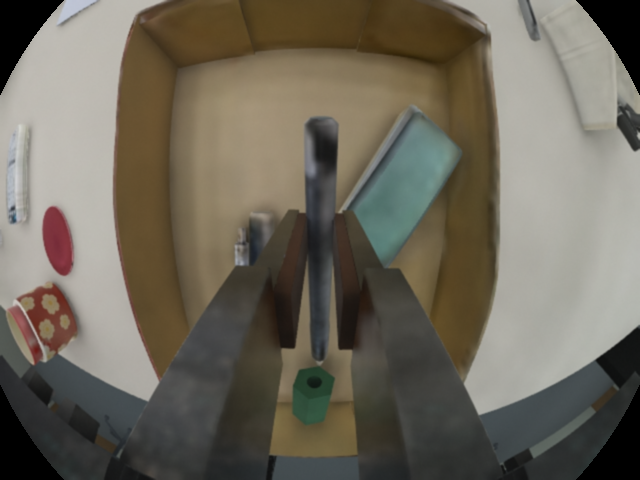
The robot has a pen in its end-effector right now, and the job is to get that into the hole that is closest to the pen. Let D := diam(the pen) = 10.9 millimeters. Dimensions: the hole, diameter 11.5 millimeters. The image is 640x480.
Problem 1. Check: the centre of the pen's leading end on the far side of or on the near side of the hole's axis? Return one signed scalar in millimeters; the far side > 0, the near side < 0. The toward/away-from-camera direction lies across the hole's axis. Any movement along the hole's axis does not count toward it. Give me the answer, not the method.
3.8
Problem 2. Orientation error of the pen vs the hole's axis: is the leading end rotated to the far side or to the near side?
Far side
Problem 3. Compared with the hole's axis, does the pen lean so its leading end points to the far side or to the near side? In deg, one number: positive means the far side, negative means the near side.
15
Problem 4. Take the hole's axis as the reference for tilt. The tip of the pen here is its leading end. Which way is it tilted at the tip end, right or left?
right
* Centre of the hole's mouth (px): (314, 382)
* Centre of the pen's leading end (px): (319, 365)
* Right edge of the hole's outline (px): (321, 383)
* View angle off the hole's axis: 32 deg
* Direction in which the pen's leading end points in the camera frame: [0.00, 0.78, 0.62]
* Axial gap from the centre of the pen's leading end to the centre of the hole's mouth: 18.1 mm
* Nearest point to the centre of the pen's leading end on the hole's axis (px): (316, 369)
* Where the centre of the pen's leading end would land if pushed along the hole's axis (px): (317, 378)
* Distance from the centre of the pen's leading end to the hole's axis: 4.3 mm
